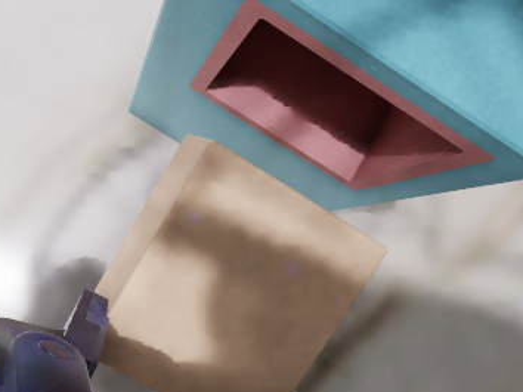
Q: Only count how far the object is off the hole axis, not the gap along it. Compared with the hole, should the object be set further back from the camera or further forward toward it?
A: Further forward
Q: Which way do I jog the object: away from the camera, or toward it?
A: toward
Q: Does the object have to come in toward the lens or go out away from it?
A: in
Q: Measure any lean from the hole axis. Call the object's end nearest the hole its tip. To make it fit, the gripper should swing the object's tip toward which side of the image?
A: Left
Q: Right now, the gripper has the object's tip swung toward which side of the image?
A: Right
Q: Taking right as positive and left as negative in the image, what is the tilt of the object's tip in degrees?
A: 2°
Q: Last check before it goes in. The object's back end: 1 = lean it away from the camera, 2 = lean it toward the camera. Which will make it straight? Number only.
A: 2
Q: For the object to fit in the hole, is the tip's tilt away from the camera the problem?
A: No
